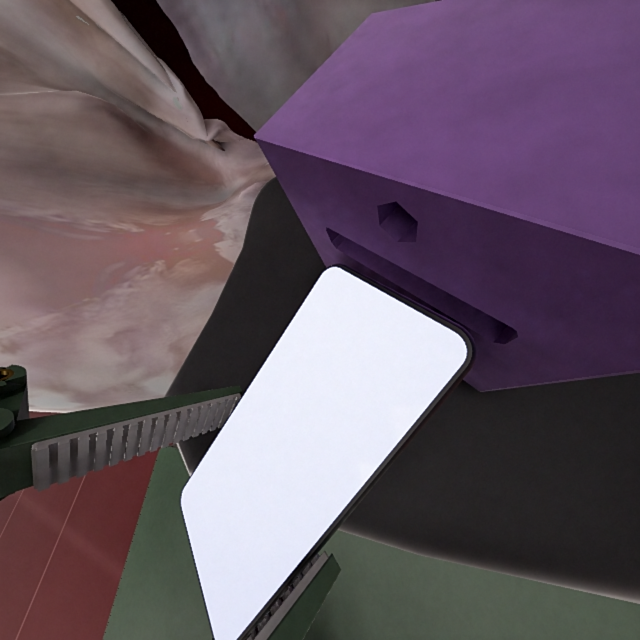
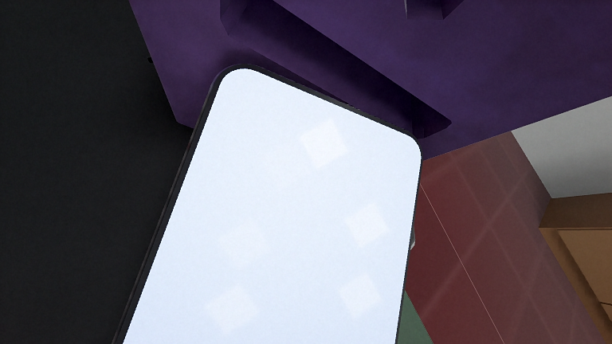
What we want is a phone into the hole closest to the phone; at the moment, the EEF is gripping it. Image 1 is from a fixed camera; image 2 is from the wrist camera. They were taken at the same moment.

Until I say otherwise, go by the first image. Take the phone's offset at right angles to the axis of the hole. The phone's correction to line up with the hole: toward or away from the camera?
Toward

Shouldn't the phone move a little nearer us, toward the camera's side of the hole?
Yes

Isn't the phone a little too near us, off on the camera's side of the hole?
No

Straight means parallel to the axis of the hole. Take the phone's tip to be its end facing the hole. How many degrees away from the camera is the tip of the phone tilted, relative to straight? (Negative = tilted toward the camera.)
-11°

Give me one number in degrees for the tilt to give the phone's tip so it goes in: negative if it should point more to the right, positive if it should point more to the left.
-7°

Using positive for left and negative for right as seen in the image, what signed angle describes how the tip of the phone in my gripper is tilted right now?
7°

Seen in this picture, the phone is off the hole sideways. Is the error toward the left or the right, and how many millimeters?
Toward the right, 2.8 mm

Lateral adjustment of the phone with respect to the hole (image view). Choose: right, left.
Left

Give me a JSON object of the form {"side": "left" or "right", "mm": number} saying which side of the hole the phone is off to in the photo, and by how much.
{"side": "right", "mm": 2.8}
